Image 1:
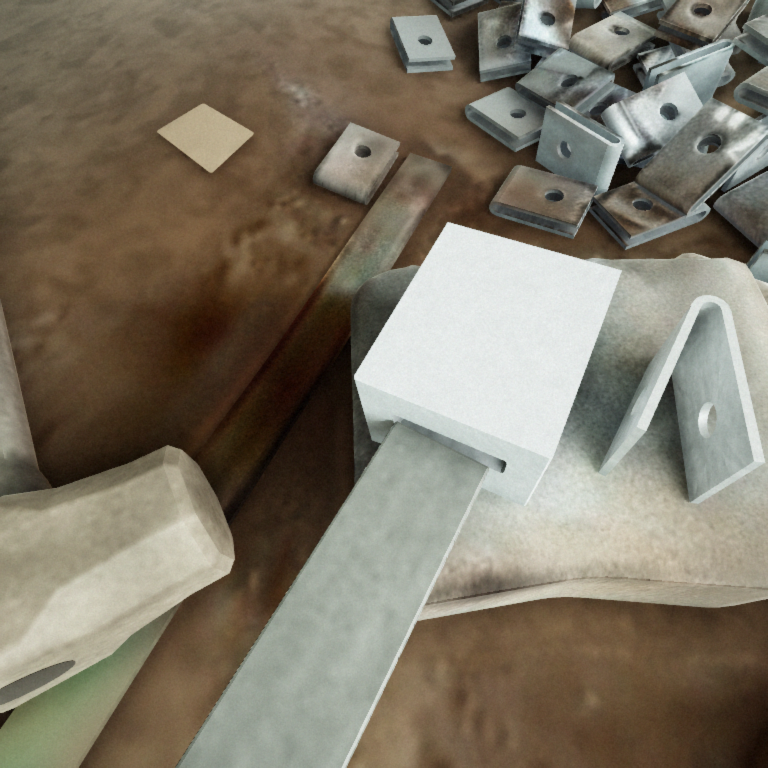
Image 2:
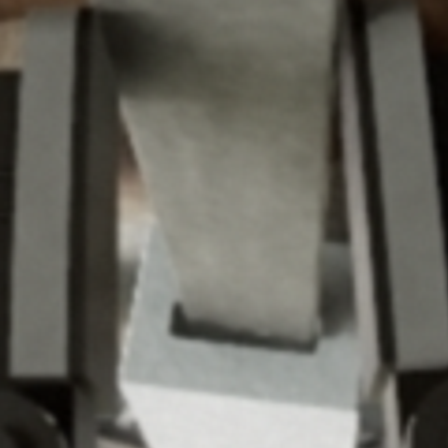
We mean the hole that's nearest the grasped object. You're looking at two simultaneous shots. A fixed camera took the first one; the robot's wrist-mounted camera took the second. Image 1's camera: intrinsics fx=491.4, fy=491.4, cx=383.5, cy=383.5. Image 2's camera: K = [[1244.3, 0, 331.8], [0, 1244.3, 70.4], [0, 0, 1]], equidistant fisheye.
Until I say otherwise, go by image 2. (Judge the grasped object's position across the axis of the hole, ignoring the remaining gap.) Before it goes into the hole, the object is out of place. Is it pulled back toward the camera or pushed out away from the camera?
Pushed out

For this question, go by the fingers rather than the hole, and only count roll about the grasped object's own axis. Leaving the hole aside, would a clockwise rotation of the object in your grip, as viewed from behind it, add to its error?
Yes

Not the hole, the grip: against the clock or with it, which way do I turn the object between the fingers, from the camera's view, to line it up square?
against

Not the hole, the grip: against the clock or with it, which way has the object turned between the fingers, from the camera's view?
with

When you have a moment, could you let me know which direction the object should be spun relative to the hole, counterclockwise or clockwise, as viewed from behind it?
Counterclockwise

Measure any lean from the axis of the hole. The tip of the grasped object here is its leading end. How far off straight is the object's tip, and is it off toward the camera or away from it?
7°, away from the camera

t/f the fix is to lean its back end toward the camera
false

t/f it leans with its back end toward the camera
true

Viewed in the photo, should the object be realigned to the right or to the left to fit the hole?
Left

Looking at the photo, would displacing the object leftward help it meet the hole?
Yes
